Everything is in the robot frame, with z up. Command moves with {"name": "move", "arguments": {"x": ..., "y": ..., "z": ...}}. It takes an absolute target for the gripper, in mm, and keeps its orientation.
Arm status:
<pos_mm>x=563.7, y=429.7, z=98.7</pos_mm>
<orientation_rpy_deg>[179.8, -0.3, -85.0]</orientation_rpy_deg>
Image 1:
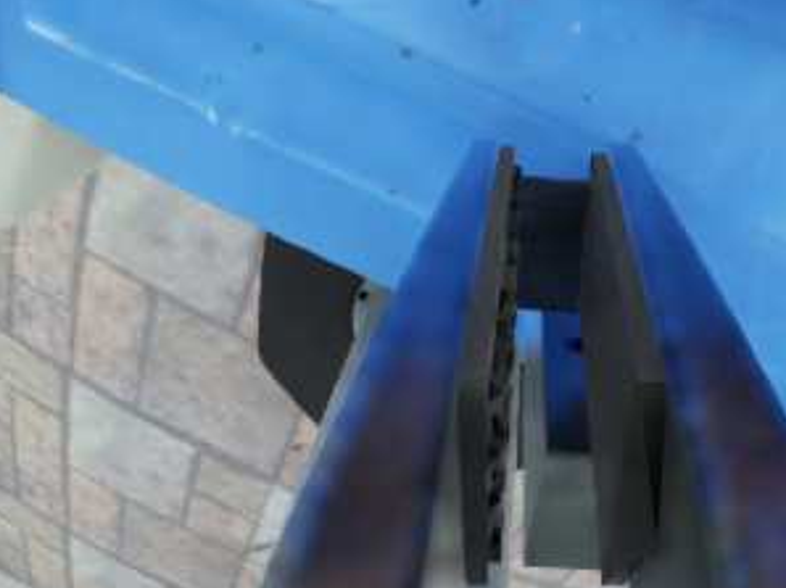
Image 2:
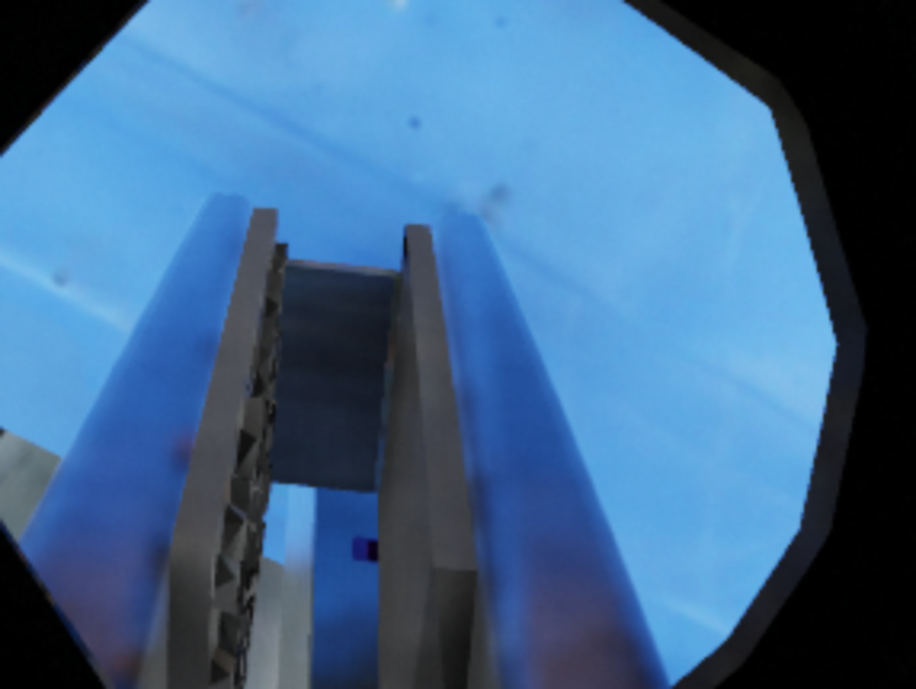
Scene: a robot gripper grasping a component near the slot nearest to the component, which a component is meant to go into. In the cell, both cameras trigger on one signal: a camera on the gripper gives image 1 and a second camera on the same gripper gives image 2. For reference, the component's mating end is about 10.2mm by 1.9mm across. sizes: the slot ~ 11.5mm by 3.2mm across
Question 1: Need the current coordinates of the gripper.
x=563.7, y=429.7, z=98.7
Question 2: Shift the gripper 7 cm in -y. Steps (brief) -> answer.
Now at x=563.7, y=429.7, z=98.7
Move by x=0.0, y=-70.0, z=0.0
x: 563.7 + 0.0 = 563.7
y: 429.7 - 70.0 = 359.7
z: 98.7 + 0.0 = 98.7
Answer: {"name": "move", "arguments": {"x": 563.7, "y": 359.7, "z": 98.7}}
